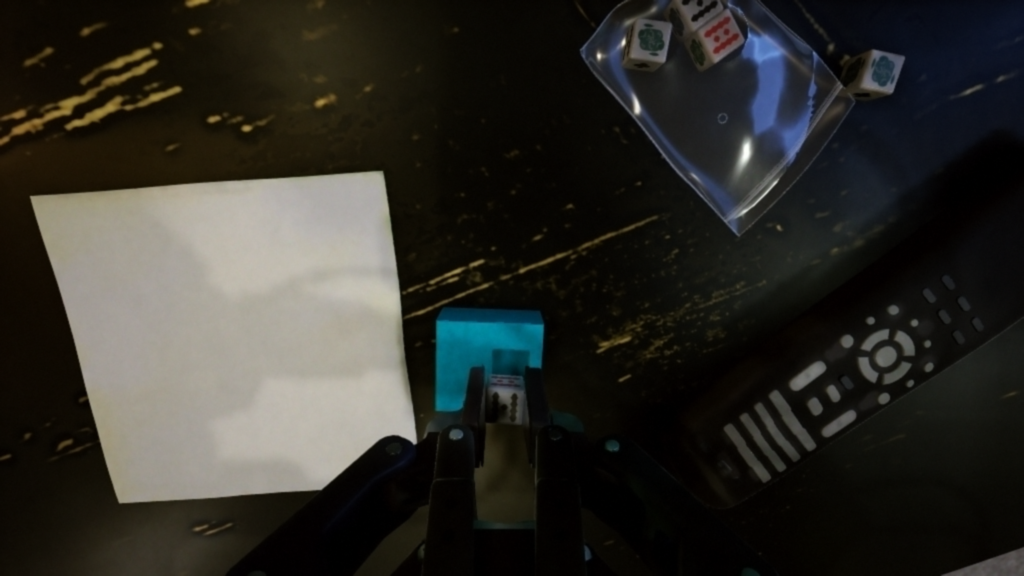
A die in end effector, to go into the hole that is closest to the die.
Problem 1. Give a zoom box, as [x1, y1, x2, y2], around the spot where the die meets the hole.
[430, 330, 550, 450]
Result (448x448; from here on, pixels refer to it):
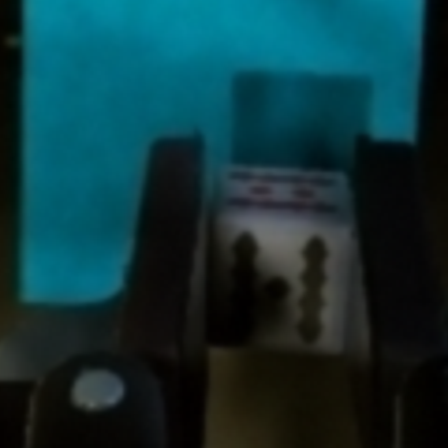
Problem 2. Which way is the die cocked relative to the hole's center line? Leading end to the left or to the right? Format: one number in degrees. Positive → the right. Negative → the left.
0.5
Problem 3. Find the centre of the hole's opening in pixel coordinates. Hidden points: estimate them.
x=300, y=139
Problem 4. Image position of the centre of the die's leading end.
x=278, y=228
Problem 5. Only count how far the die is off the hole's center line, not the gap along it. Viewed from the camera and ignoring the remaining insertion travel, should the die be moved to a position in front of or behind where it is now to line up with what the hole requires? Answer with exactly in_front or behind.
in_front
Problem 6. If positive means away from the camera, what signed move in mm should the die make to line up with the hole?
-6.2 mm
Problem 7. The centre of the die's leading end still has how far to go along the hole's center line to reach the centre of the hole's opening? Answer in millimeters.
12.1 mm
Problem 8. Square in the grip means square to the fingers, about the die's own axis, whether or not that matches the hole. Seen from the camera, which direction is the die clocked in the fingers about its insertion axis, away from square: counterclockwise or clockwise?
clockwise
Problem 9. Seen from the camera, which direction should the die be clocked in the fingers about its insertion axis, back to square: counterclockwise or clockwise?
counterclockwise
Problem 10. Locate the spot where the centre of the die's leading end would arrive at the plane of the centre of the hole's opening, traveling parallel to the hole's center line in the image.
x=278, y=187
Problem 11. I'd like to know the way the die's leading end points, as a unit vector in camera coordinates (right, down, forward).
[-0.01, -0.20, 0.98]
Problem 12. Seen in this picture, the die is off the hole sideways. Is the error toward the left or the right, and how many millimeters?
Toward the left, 2.9 mm
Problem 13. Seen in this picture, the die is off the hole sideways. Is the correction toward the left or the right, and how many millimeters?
Toward the right, 2.9 mm
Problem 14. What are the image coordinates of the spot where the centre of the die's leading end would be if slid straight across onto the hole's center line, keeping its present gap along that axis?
x=301, y=178
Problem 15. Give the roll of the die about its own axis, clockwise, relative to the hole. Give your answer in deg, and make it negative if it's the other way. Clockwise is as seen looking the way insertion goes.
1.7
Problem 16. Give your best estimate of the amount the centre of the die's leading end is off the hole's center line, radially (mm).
6.9 mm
